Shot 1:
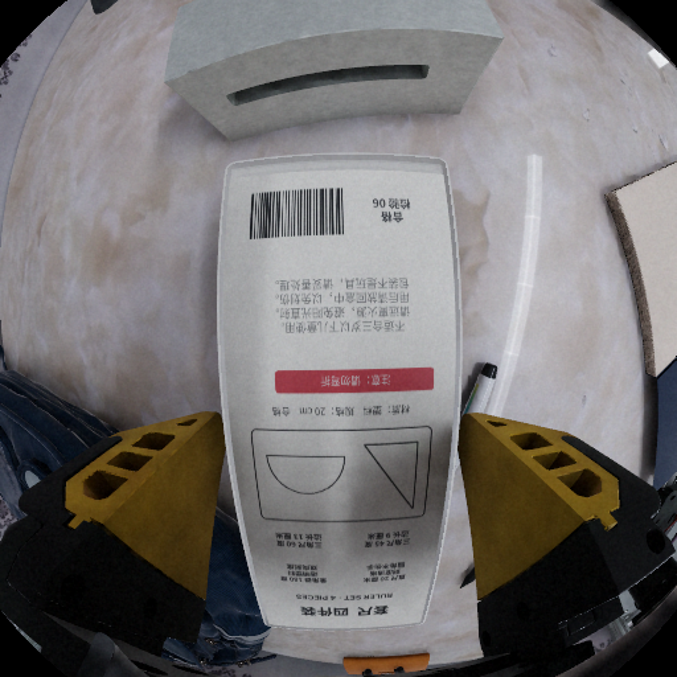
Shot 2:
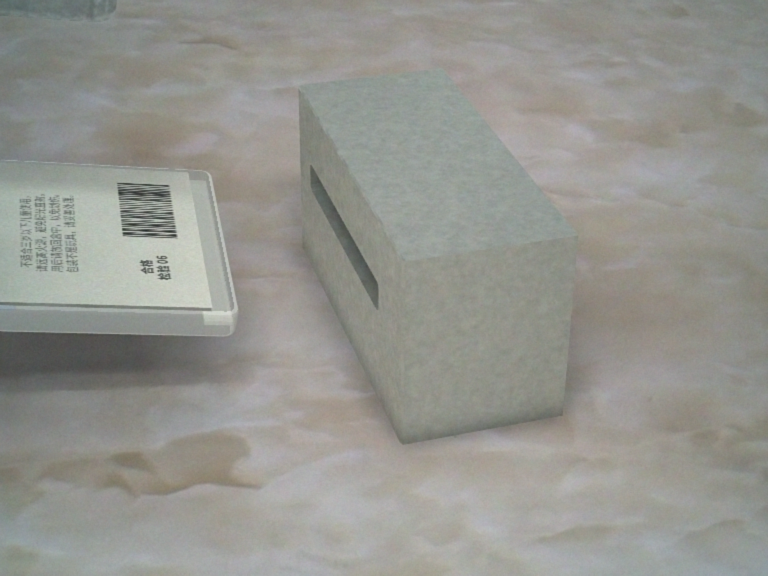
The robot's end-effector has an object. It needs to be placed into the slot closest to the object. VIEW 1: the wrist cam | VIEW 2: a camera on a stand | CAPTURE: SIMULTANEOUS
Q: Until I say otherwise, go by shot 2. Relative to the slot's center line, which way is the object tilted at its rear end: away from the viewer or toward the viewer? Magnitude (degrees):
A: 1° toward
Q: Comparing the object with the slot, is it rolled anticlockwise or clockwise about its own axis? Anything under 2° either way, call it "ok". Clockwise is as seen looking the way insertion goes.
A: Clockwise
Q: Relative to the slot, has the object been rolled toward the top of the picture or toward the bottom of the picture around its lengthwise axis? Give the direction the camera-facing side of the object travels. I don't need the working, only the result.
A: Down
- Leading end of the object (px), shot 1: (336, 157)
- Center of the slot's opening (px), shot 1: (326, 78)
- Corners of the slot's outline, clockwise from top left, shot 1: (224, 95), (430, 64), (426, 79), (234, 106)
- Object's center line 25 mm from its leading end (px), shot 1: (337, 220)
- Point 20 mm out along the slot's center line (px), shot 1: (331, 116)
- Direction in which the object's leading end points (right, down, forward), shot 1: [-0.01, -1.00, -0.04]
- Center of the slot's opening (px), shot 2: (342, 233)
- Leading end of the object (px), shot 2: (224, 248)
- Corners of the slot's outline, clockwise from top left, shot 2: (310, 162), (378, 284), (378, 313), (310, 188)
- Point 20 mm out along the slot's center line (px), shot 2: (280, 242)
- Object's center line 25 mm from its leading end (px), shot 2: (143, 245)
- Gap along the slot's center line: 37.8 mm
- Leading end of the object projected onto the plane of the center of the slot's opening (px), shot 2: (341, 231)
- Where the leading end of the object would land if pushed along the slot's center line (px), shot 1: (325, 78)
